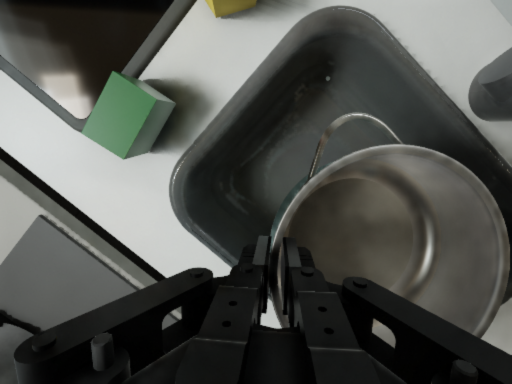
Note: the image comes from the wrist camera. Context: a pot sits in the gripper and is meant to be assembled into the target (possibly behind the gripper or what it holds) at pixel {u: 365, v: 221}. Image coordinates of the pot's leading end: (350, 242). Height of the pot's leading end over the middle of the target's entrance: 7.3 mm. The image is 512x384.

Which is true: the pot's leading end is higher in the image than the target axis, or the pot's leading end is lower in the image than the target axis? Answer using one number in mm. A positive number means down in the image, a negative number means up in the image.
12.2

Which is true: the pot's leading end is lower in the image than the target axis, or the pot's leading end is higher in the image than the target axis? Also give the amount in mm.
lower, 12.2 mm

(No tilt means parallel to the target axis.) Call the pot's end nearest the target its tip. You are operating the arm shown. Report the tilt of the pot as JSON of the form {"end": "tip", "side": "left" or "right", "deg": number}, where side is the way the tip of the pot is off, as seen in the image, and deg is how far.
{"end": "tip", "side": "left", "deg": 5}

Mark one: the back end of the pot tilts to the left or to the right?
right

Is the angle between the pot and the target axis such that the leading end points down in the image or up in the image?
down

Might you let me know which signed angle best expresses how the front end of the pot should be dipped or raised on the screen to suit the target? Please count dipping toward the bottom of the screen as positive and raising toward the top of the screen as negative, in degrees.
-8°
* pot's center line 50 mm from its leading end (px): (390, 268)
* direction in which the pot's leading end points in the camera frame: [-0.07, -0.09, 0.99]
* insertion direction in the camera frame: [0.01, -0.23, 0.97]
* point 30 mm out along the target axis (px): (382, 238)
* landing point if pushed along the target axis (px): (347, 238)
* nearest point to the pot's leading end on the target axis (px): (369, 224)
